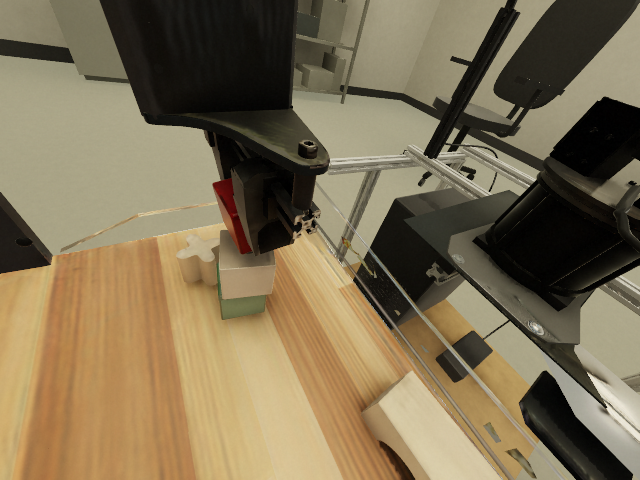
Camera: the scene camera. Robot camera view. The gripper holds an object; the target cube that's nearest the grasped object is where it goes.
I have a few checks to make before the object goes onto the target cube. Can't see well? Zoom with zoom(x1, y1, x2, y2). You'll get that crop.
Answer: zoom(190, 160, 330, 300)
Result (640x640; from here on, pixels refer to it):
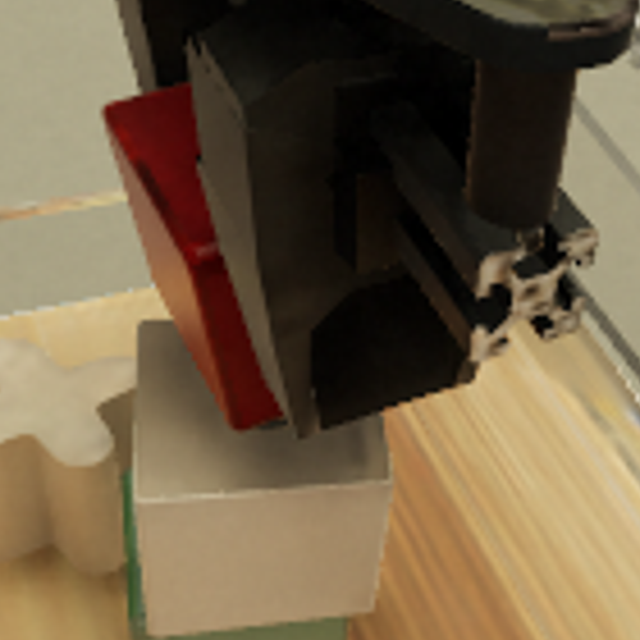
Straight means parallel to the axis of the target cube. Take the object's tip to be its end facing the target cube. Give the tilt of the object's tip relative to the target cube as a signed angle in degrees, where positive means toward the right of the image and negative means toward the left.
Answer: +8°
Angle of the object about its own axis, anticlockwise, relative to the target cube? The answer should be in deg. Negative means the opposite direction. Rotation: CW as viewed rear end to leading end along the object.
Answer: 17
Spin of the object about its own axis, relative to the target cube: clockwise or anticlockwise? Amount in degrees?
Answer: anticlockwise, 17°
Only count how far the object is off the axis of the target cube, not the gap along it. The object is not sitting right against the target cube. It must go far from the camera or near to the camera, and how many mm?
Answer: Near to the camera, by 8.7 mm.
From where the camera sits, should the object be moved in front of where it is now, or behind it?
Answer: in front
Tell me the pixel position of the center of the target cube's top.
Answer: x=261, y=395
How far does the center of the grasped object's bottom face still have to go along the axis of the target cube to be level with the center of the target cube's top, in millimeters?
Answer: 5.4 mm
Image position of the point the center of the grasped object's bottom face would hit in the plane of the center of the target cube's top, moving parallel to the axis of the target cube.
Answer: x=306, y=348
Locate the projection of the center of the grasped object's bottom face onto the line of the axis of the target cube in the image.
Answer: x=261, y=364
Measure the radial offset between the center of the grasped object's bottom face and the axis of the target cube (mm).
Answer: 10.3 mm
